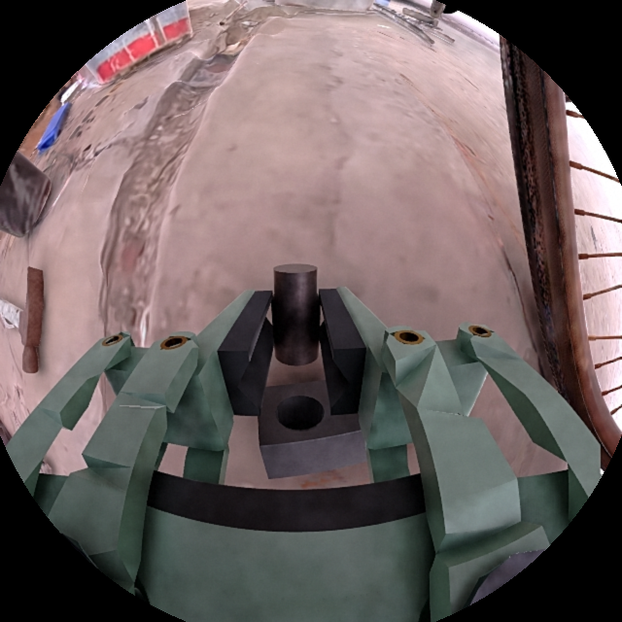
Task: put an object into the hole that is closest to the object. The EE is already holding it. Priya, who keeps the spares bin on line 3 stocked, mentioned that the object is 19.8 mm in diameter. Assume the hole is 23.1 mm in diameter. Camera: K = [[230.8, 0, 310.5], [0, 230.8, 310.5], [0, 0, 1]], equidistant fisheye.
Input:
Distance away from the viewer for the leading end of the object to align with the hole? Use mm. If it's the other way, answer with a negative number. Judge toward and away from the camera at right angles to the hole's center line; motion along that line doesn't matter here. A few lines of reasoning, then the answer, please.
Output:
Leading end at (296, 352), hole at (299, 411)
Gap along the axis ≈ 27.5 mm
Pushed straight in, it lands at (298, 398)
Its miss has a component of 13.5 px away from the viewer
Scale that way ≈ 1.39 px/mm
Offset = 13.5 / 1.39 = 9.7 mm
So: -9.7

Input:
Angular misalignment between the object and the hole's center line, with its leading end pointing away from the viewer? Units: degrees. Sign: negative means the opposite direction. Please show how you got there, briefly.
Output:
Leading end at (296, 352)
30 mm back along its center line: (295, 287)
If it were straight, that would be at (295, 287)
The difference has a component of 0.5 px toward the viewer
At about 0.67 px/mm, that's 0.5 / 0.67 = 0.7 mm
Its tail end leans asin(0.7 / 30) = 1° that way, so its leading end points away from the viewer
So: 1

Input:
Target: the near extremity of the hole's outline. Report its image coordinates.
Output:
(300, 430)

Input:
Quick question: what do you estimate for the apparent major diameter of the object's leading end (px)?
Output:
45 px

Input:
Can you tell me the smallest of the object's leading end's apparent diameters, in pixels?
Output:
24 px

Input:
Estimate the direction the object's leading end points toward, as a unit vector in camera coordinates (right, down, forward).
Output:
[-0.01, 0.92, 0.38]

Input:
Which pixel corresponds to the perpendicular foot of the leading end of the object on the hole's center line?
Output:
(298, 365)
